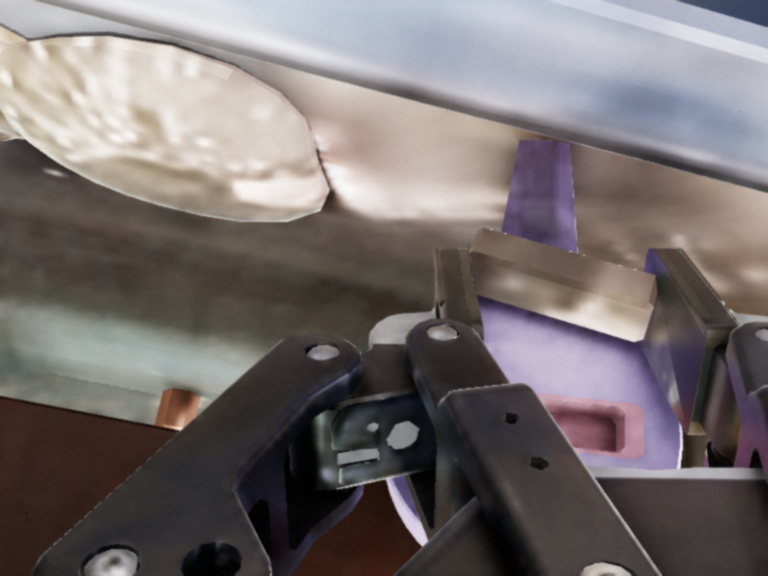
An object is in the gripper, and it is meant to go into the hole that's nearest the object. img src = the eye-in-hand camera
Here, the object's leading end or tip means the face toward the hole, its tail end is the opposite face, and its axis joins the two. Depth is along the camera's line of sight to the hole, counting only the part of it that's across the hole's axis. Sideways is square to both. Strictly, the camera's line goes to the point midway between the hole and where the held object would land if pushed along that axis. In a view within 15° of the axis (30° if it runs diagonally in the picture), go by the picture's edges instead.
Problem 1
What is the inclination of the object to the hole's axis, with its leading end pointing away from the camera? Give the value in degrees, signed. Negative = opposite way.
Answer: -8.9
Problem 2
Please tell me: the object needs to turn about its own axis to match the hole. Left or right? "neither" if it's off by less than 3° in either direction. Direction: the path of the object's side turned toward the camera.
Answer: Right
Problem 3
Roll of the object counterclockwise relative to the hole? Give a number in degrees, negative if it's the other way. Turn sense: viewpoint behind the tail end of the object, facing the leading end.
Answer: -14.1
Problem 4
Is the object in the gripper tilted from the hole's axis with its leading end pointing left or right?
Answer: Right
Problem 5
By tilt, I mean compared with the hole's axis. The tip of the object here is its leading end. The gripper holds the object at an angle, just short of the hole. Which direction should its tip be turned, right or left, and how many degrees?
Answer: Left, 3.3 degrees
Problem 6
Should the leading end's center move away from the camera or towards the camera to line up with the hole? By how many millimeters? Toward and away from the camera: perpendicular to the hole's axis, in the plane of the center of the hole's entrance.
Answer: 25.4 mm towards
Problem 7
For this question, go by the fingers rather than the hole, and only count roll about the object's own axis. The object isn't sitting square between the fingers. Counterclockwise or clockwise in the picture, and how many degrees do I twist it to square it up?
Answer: Counterclockwise, 20.8°
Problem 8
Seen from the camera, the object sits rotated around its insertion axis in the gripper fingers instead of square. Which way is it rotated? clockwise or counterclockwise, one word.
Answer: clockwise
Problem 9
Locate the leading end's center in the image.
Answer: [556, 303]
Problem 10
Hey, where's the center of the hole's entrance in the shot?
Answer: [528, 418]
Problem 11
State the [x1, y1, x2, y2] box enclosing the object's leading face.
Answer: [465, 264, 649, 347]
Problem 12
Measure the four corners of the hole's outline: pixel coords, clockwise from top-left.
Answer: [435, 386], [624, 407], [624, 453], [430, 430]
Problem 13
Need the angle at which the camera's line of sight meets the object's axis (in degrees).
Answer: 35.5
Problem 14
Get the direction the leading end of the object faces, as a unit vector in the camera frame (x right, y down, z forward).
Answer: [0.04, 0.58, 0.81]
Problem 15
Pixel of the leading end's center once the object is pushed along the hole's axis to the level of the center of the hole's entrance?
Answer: [553, 310]
